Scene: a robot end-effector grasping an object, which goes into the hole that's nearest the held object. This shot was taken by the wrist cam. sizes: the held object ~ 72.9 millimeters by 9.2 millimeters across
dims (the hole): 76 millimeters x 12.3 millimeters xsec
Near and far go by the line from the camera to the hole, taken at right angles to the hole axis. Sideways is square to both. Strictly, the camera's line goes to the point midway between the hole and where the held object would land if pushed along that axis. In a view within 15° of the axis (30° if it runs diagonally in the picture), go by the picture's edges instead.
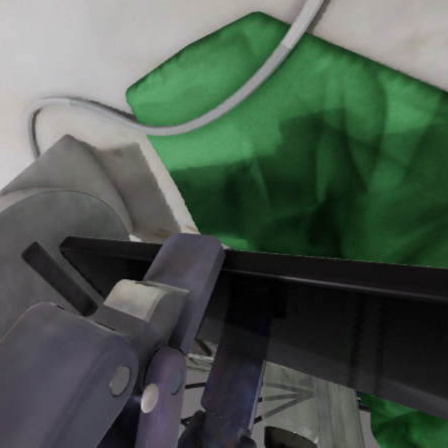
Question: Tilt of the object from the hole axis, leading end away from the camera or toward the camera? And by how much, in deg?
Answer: toward, 1°
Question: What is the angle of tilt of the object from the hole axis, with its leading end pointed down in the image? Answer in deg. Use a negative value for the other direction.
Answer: +8
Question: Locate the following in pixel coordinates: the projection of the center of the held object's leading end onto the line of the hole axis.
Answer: (78, 292)
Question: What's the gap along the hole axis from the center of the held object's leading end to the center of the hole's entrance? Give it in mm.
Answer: 17.9 mm
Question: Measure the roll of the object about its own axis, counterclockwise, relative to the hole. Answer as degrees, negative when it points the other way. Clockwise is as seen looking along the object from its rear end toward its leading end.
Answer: +1
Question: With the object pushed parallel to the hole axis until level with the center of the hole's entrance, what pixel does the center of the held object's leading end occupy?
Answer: (75, 269)
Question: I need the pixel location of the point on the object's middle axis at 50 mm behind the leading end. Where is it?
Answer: (152, 290)
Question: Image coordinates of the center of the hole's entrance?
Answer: (64, 284)
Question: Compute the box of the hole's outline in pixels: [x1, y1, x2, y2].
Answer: [19, 240, 99, 320]
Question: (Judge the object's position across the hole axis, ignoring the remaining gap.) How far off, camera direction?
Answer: 1.8 mm too far from the camera.
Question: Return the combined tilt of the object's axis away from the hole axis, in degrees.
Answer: 8°
